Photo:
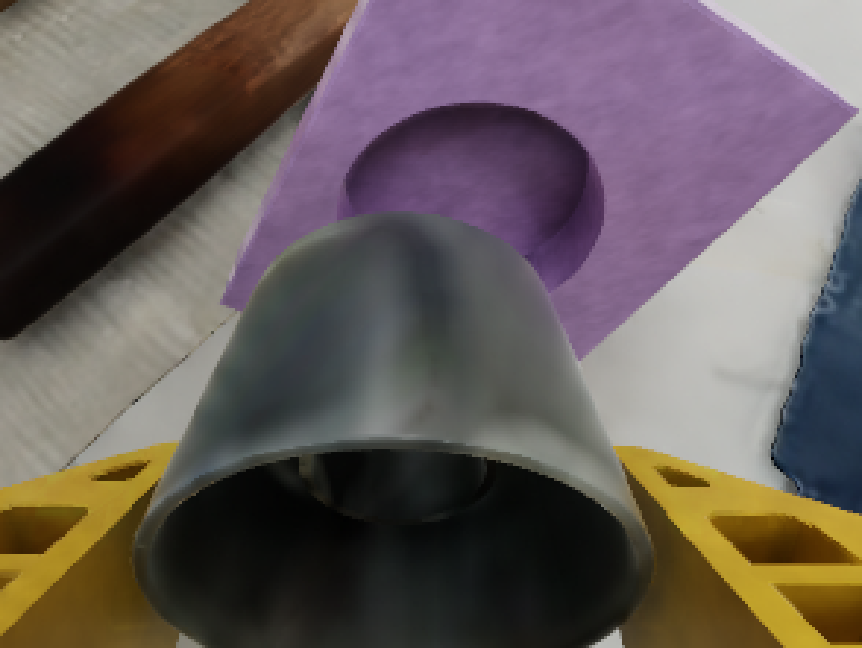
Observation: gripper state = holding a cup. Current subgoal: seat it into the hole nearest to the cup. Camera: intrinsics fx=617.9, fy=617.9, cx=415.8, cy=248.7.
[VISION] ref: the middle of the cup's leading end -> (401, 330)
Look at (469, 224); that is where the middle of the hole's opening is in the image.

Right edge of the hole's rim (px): (603, 219)
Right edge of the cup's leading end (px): (550, 325)
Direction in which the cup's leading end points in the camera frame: [0.00, -0.60, 0.80]
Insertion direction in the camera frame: [0.01, -0.64, 0.77]
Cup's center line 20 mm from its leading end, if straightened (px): (398, 430)
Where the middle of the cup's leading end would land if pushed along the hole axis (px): (405, 212)

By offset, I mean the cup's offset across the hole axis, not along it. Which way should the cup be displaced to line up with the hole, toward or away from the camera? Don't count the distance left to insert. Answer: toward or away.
away

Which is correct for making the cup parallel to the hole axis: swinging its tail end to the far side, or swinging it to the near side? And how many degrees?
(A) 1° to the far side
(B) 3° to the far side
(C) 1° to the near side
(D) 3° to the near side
B
